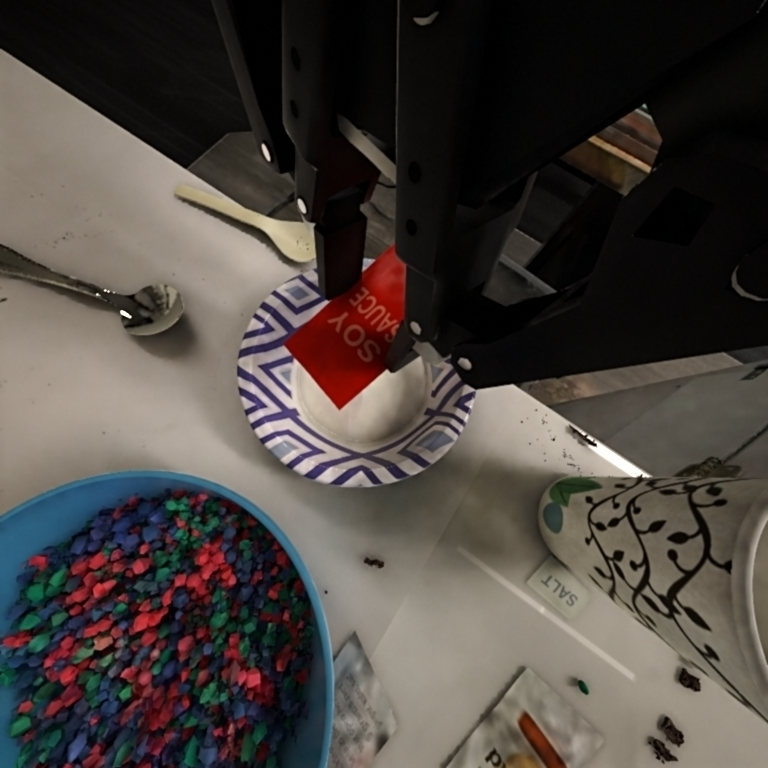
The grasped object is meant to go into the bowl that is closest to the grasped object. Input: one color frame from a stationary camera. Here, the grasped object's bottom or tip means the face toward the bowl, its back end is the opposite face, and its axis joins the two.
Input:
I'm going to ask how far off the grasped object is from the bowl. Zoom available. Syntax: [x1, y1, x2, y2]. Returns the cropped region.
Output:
[70, 100, 540, 570]
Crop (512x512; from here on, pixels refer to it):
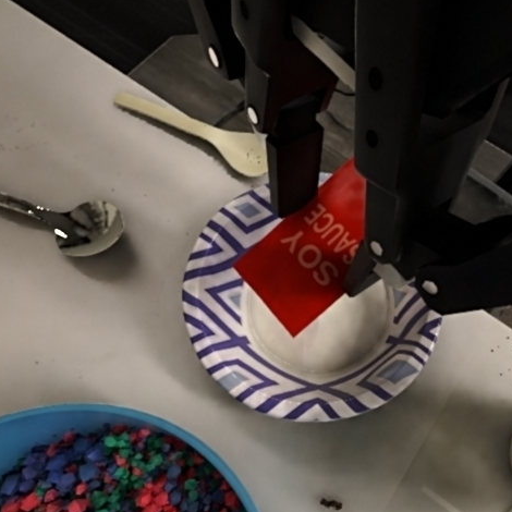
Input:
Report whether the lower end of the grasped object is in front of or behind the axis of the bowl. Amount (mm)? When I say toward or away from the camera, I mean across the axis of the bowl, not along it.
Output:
behind, 9 mm
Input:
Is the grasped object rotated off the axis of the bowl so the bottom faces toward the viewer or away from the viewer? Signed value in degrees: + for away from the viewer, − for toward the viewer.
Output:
8
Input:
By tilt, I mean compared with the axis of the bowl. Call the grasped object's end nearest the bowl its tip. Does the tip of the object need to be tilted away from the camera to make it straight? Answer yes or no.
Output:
no
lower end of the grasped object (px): [330, 241]
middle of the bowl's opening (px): [318, 284]
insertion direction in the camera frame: [-0.05, 0.23, 0.97]
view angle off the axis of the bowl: 18 degrees
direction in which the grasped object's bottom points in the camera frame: [0.16, 0.08, 0.98]
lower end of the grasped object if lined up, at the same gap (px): [315, 261]
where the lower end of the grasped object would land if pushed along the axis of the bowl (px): [330, 268]
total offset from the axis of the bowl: 12 mm
